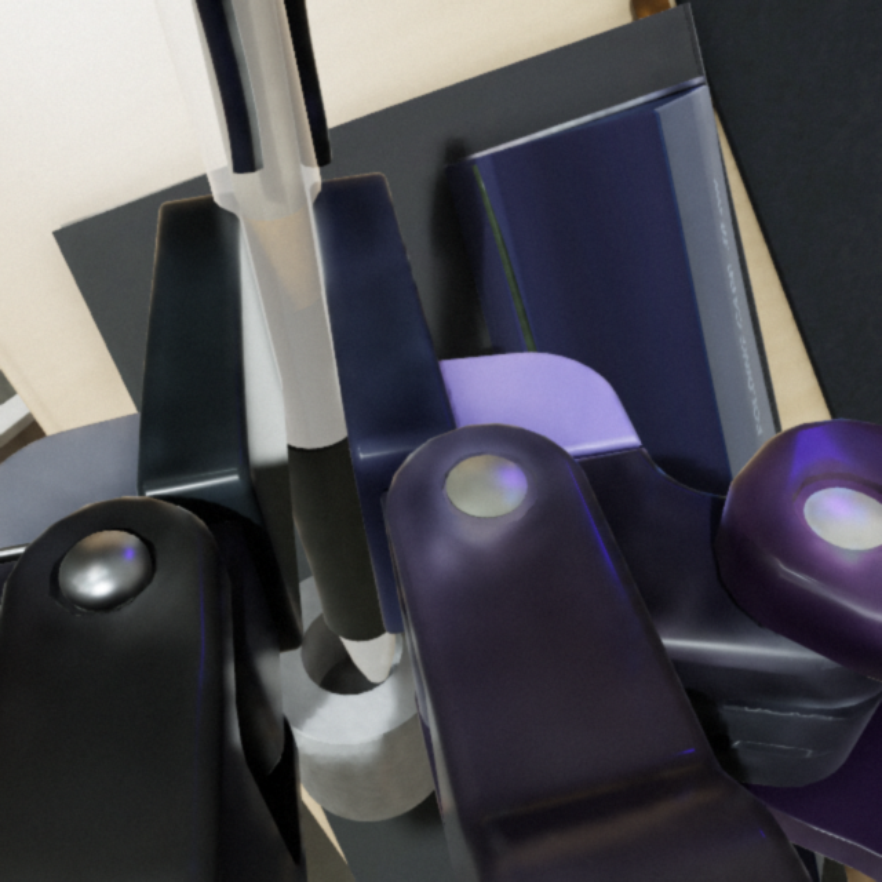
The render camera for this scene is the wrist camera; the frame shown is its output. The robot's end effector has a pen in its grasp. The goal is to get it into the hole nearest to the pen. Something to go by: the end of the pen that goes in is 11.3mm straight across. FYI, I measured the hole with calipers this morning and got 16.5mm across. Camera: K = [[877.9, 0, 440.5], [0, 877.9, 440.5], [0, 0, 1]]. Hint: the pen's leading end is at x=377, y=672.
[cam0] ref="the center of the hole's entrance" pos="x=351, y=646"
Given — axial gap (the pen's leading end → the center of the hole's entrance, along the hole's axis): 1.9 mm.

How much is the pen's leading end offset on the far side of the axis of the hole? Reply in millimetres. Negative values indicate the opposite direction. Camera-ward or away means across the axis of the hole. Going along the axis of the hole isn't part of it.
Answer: -6

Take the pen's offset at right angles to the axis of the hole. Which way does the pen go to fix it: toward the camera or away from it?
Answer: Away from the camera, 6 mm.

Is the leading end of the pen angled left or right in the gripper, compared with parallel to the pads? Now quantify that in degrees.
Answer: 0 degrees

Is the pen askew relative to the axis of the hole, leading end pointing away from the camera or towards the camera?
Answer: towards

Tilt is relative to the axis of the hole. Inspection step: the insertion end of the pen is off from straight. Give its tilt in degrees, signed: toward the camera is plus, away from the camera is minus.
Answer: 6°

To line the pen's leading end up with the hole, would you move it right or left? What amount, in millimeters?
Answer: left, 3 mm

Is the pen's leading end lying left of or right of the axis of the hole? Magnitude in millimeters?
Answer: right, 3 mm

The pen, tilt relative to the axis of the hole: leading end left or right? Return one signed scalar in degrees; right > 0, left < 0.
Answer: 1
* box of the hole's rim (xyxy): [300, 601, 402, 695]
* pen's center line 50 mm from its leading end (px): x=328, y=450
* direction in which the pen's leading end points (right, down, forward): [0.07, 0.71, 0.70]
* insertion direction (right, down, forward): [0.03, 0.64, 0.77]
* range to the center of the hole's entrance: 14.8 cm
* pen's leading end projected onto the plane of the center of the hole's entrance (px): x=378, y=677
